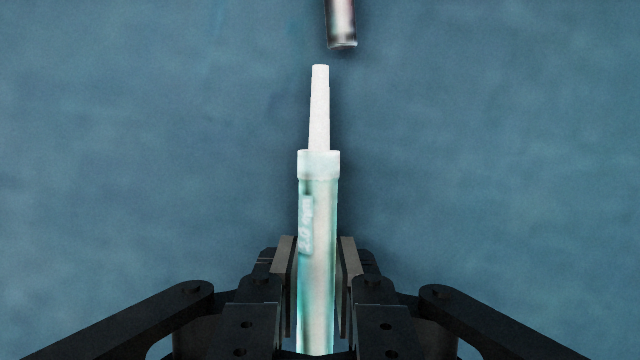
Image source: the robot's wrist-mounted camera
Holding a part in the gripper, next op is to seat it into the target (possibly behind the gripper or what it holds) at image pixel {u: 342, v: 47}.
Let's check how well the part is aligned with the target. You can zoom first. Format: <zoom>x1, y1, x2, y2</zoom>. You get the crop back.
<zoom>250, 20, 380, 150</zoom>
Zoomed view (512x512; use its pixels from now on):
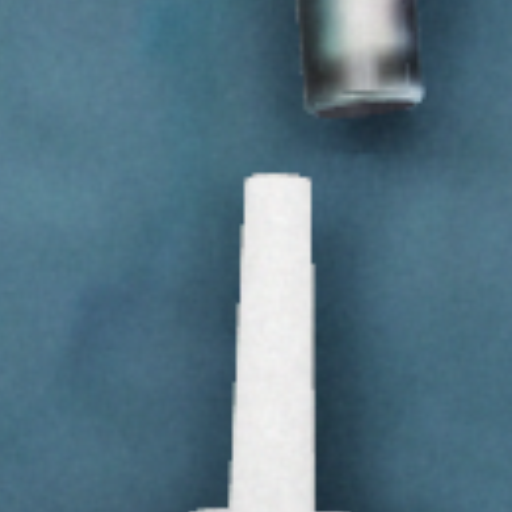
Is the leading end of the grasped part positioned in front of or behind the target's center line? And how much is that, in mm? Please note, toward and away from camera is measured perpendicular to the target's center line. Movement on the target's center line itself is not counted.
Can't tell exactly from this view: somewhere between 11 mm in front and 1 mm behind. A closer look or another angle would help.
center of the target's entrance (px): (364,109)
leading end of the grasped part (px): (278,180)
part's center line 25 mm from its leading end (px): (272,453)
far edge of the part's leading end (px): (279,185)
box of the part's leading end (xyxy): [245, 174, 311, 185]
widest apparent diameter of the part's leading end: 66 px
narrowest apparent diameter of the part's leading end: 10 px
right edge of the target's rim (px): (414,104)
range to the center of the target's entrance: 15.0 cm
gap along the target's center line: 6 mm
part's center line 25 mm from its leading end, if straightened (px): (301,451)
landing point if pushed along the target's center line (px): (272,114)
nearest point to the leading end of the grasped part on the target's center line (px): (369,174)
